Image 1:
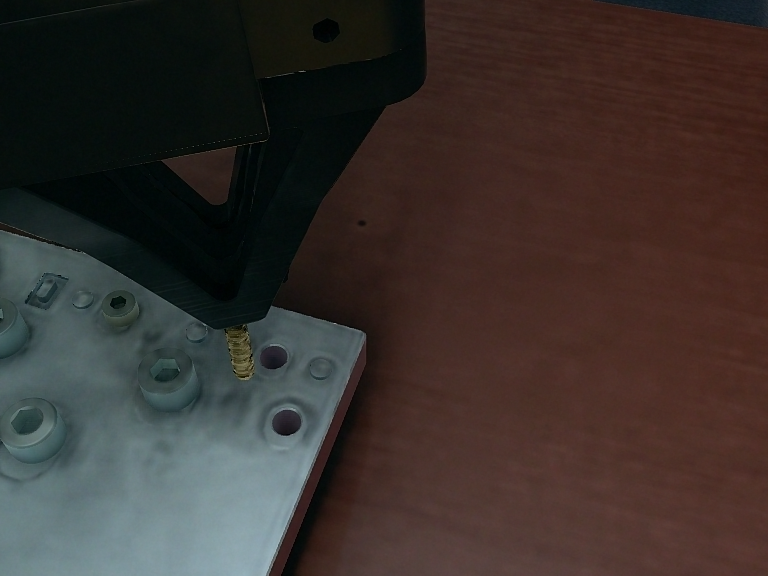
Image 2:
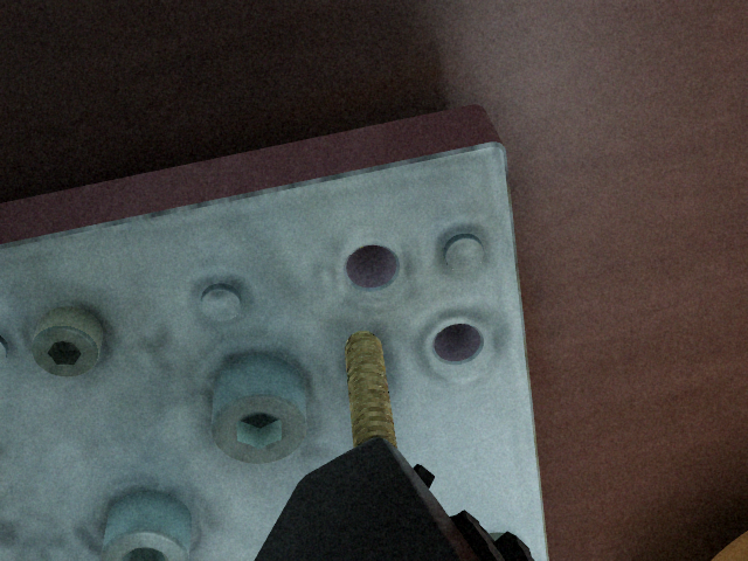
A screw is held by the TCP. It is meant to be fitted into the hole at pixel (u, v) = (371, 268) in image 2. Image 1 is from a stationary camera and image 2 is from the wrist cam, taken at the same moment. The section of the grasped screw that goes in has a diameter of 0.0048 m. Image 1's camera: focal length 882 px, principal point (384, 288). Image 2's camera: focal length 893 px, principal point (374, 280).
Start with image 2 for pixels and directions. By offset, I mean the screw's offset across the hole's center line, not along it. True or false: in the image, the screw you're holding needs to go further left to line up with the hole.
False

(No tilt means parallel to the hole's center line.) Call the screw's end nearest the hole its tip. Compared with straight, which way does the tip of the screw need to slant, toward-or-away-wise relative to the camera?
Toward the camera

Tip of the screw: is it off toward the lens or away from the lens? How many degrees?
Away from the lens, 2°

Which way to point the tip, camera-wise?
Toward the camera.

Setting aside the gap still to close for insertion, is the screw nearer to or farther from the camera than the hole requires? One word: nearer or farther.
farther

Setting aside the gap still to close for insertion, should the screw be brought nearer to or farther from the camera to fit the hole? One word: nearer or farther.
nearer
